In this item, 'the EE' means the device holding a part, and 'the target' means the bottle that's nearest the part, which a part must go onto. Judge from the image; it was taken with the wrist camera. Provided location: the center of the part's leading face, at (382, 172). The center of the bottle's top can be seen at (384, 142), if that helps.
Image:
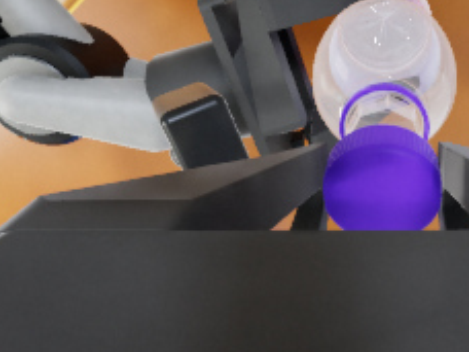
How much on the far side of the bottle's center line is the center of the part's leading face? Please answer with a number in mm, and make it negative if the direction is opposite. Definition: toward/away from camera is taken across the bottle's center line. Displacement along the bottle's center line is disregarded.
-0.5

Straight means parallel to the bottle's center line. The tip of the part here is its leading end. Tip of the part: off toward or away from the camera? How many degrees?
Toward, 8°

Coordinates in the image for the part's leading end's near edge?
(383, 123)

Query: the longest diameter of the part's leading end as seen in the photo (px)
112

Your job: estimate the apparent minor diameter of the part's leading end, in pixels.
90

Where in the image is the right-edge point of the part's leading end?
(439, 172)

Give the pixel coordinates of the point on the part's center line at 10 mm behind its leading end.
(382, 196)

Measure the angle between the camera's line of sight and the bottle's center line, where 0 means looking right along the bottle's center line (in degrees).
25

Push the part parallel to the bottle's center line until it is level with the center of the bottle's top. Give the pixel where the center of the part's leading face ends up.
(383, 140)
